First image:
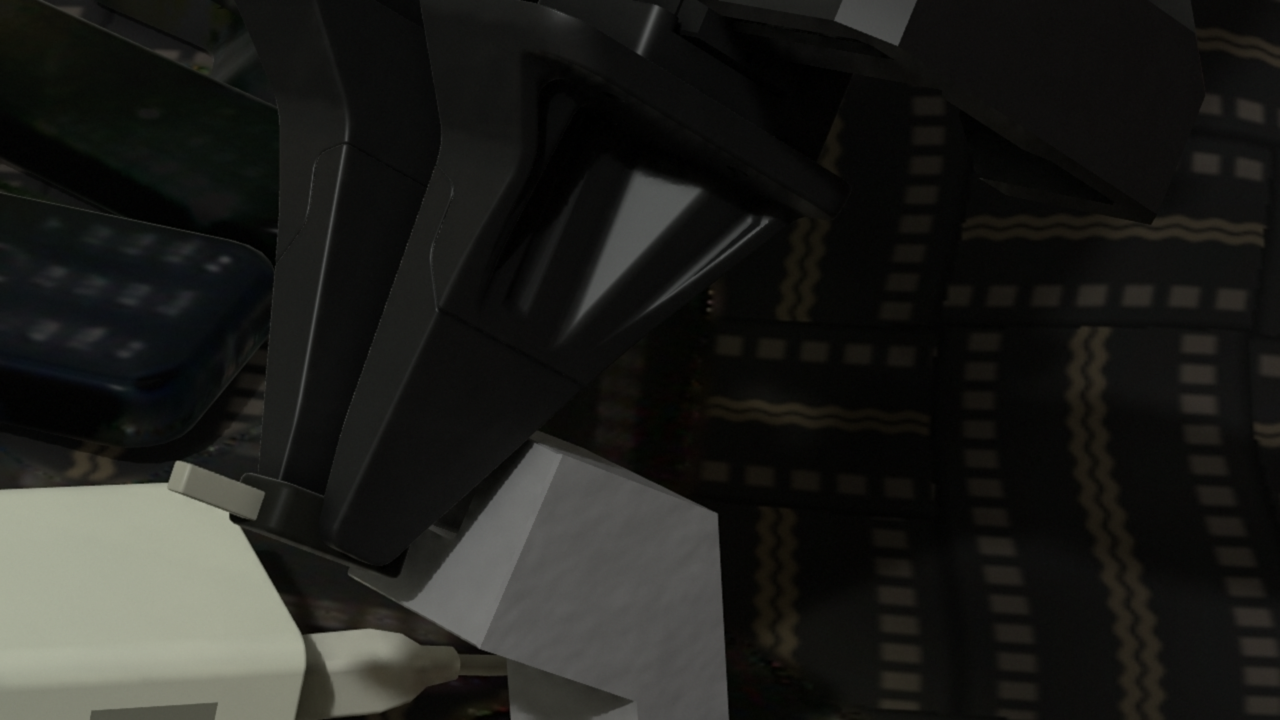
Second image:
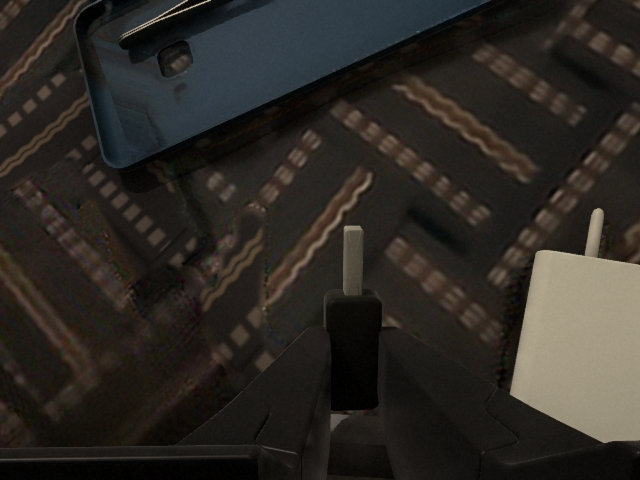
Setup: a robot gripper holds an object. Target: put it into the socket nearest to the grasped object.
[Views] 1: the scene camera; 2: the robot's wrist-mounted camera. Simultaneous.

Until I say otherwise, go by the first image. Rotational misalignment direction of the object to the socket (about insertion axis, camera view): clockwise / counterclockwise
counterclockwise

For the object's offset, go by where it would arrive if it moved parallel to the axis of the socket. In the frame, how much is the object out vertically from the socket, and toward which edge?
9.9 mm, toward the bottom edge

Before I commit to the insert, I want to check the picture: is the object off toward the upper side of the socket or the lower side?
It's off toward the lower side in the picture.

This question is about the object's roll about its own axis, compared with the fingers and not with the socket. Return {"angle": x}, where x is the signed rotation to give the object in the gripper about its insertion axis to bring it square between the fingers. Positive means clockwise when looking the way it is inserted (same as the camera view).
{"angle": 2}

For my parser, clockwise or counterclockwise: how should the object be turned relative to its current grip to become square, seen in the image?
clockwise

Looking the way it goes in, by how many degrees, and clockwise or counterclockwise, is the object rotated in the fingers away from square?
It's rotated 2° counterclockwise away from square.
